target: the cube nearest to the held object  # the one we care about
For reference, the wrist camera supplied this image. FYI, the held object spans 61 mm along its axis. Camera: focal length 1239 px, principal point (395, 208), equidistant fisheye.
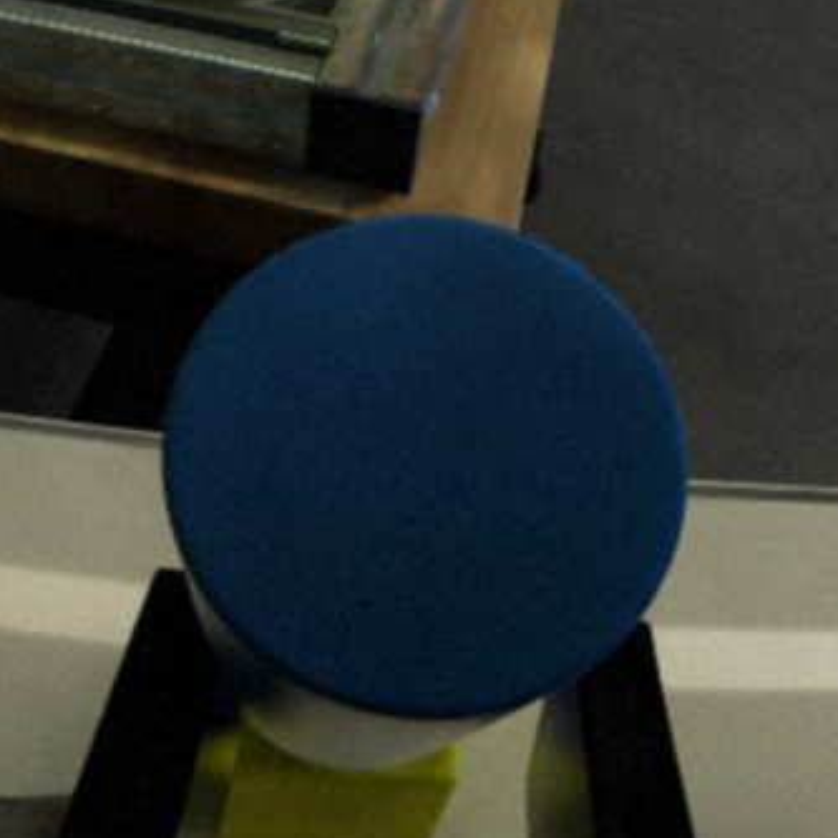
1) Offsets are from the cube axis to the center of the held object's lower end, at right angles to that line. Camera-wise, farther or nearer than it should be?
Farther

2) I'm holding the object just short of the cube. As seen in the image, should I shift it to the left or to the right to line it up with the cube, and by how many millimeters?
To the left, 3.3 mm

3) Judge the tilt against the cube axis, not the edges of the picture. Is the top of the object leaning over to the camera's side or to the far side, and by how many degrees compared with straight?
To the camera's side, 20.4 degrees.

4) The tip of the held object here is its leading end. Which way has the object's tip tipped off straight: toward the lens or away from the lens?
Away from the lens, by 20.4°.

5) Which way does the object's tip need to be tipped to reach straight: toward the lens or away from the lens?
Toward the lens, by 20.4°.
